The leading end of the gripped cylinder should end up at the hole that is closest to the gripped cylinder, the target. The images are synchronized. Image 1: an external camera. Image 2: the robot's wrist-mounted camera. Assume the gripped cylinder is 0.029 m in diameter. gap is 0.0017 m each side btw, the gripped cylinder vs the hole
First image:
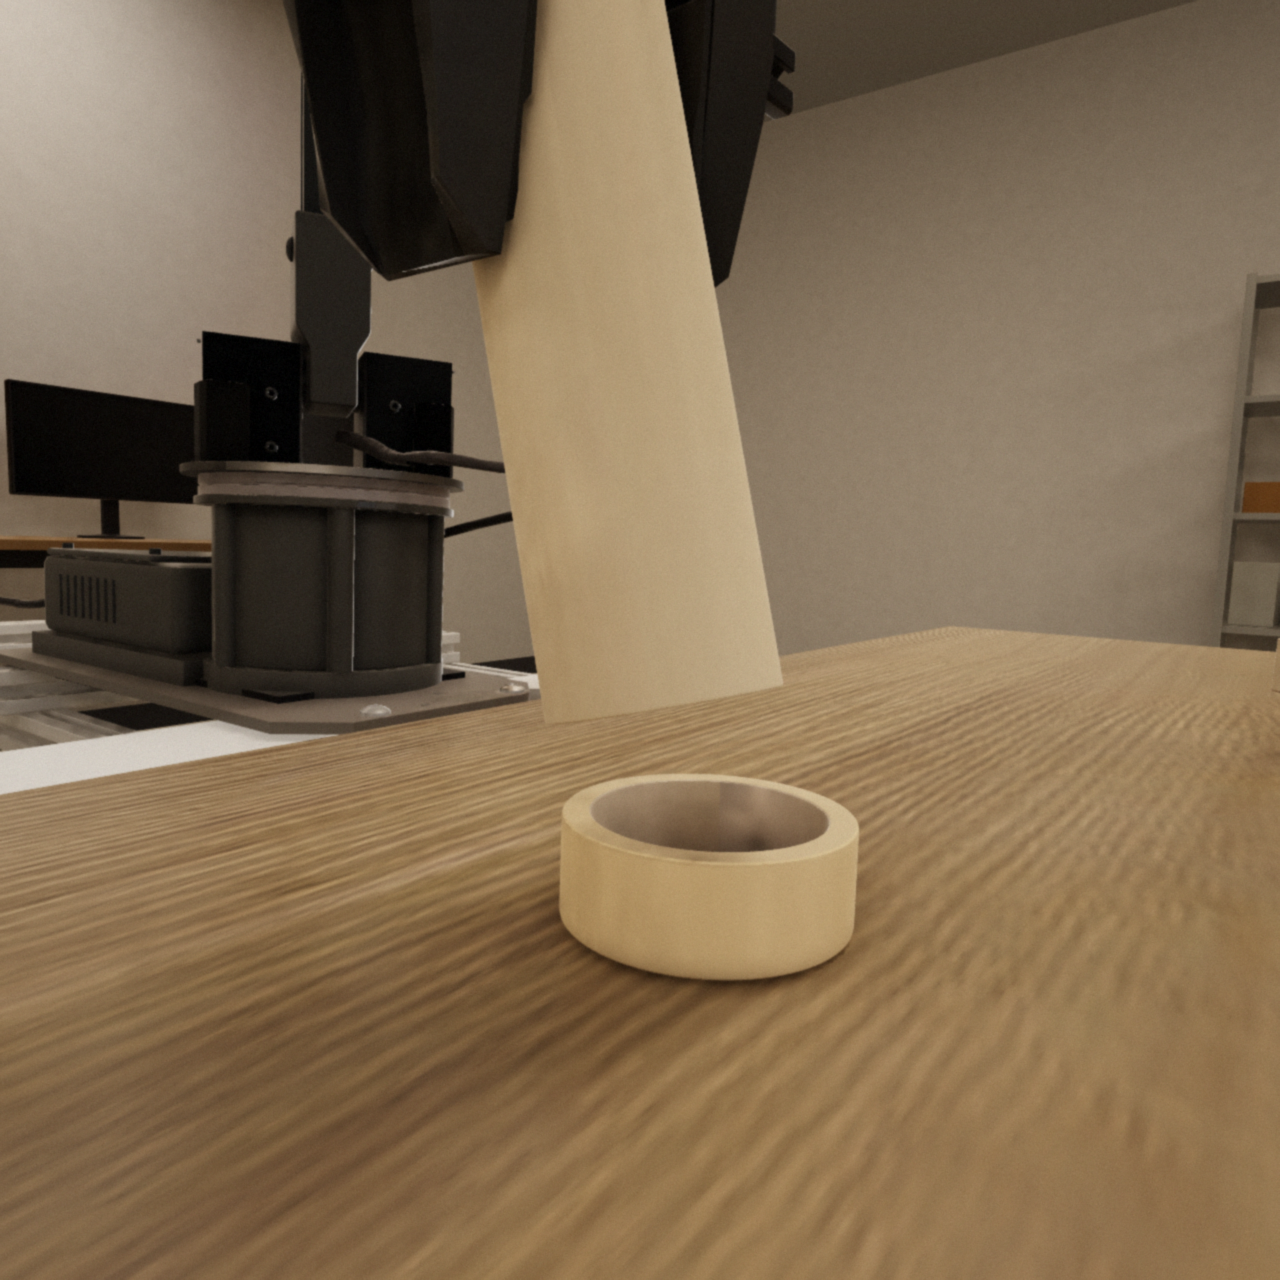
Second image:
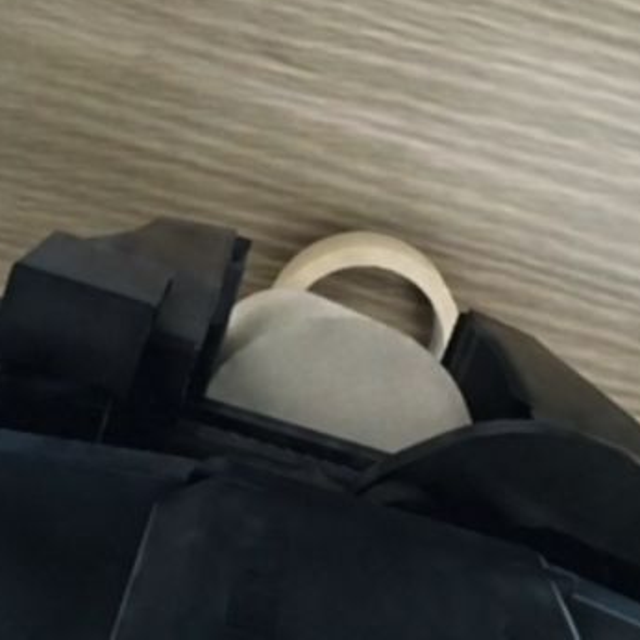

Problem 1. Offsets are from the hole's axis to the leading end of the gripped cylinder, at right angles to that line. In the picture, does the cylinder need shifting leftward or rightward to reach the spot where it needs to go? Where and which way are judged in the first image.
It needs shifting rightward.
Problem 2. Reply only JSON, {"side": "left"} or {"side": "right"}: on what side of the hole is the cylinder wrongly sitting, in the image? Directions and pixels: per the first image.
{"side": "left"}
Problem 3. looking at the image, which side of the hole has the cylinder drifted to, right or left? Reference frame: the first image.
left
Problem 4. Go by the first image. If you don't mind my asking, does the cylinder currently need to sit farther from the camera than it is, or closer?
farther
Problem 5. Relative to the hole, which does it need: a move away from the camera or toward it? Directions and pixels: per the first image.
away
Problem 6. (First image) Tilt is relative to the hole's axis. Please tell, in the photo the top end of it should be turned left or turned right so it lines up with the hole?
right
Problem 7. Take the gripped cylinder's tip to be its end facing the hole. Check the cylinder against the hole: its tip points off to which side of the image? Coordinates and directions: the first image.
Right
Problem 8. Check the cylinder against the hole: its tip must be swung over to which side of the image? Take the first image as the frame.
Left
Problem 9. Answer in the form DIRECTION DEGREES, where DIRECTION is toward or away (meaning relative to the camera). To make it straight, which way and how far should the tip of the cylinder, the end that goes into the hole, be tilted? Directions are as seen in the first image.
away 8
